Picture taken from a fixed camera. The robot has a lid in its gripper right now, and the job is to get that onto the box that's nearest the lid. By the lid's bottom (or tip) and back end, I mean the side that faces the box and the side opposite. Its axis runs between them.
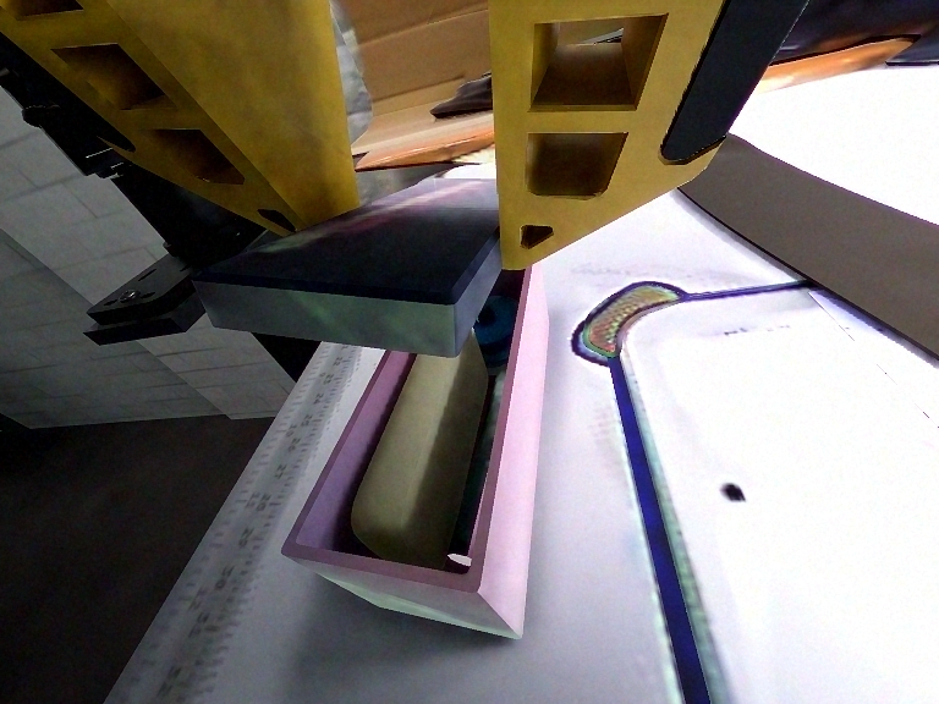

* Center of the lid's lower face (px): (439, 240)
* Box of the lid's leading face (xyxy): [210, 201, 533, 358]
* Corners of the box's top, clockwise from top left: (438, 249), (535, 235), (476, 587), (281, 549)
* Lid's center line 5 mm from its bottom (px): (438, 219)
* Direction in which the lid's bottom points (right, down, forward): [0.01, 0.84, 0.54]
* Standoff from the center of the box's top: 15.6 mm
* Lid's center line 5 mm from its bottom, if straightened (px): (432, 220)
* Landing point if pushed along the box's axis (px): (457, 292)
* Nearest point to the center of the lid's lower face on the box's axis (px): (426, 286)

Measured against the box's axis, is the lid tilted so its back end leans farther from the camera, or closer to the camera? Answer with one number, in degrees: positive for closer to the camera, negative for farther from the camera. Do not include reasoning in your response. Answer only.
-7

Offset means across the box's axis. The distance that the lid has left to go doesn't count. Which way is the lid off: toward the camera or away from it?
Away from the camera, 19.2 mm.

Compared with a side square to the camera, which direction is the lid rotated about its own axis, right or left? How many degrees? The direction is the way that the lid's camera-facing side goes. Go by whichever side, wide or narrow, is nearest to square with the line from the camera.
19° left

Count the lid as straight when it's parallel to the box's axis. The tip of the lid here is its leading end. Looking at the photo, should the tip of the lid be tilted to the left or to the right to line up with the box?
To the right.

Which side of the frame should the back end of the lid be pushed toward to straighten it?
Left

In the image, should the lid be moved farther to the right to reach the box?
No

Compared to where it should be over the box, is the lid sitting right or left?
right

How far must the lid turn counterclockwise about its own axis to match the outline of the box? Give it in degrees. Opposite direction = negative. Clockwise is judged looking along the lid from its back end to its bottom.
0
